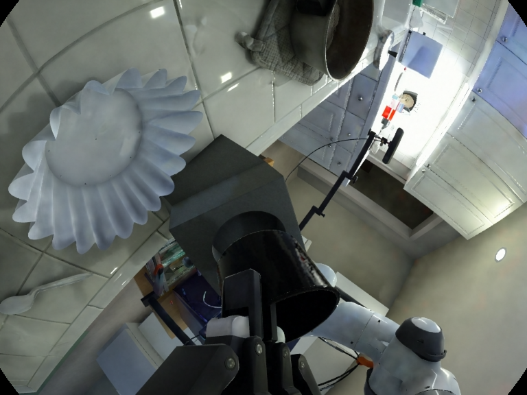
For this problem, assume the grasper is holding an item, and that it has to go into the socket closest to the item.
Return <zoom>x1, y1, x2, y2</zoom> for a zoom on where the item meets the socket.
<zoom>130, 120, 350, 340</zoom>
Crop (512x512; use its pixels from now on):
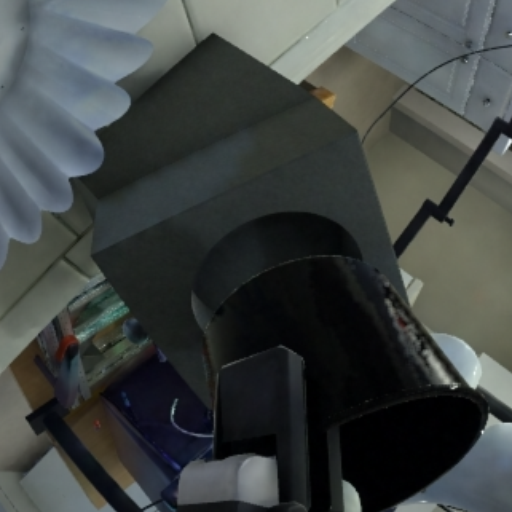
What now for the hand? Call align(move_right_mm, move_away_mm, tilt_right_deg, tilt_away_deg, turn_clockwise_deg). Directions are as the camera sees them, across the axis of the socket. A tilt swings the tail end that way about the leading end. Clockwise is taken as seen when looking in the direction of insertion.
align(-0.4, 7.9, 1, -5, 0)
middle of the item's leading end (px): [300, 330]
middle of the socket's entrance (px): [281, 291]
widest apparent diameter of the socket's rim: 178 px
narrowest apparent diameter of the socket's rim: 137 px
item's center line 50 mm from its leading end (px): [354, 447]
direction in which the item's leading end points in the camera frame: [-0.32, -0.48, 0.81]
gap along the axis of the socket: 33.7 mm
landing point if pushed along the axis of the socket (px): [275, 276]
